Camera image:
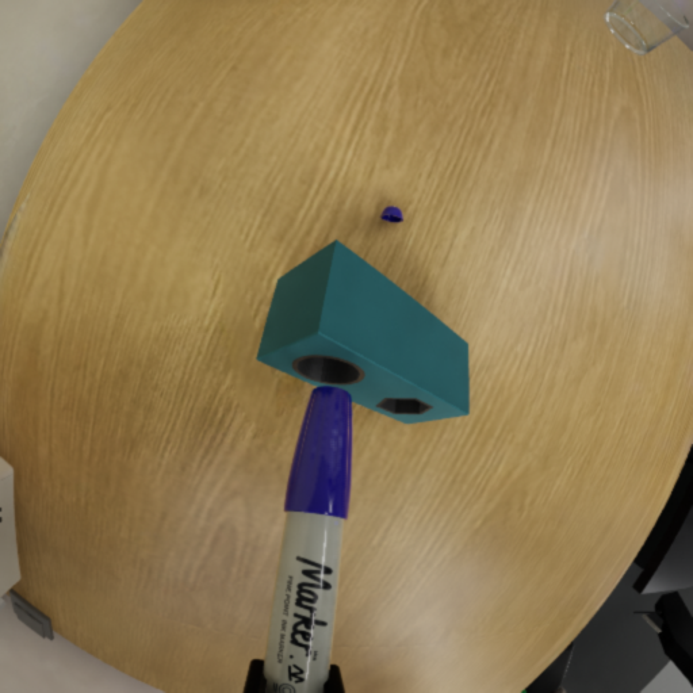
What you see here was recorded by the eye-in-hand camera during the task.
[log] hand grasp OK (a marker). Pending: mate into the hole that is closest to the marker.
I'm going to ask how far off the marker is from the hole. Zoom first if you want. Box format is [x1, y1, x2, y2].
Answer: [160, 200, 530, 570]
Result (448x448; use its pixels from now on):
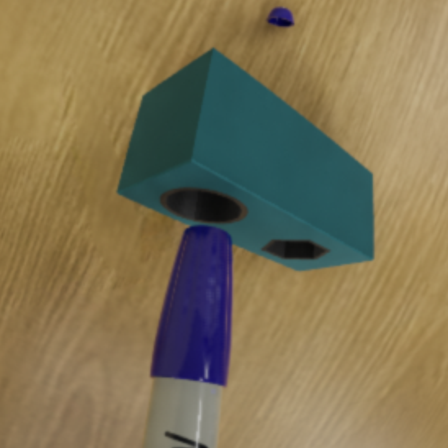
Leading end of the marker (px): (207, 236)
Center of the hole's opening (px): (203, 207)
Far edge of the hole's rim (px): (201, 220)
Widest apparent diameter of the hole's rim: 77 px
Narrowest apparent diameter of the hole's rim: 29 px
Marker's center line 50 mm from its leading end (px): (185, 402)
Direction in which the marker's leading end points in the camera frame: [0.10, -0.83, 0.55]
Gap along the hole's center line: 11.6 mm
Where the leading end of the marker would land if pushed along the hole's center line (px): (212, 201)
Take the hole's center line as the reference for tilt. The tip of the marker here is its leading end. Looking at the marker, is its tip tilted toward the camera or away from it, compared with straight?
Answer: away
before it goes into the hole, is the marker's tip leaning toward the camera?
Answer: no
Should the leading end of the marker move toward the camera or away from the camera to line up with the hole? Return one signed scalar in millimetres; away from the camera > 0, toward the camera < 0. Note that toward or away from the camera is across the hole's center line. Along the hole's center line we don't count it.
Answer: 5.8
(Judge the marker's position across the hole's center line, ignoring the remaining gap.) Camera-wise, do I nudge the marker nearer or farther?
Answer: farther
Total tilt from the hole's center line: 7°
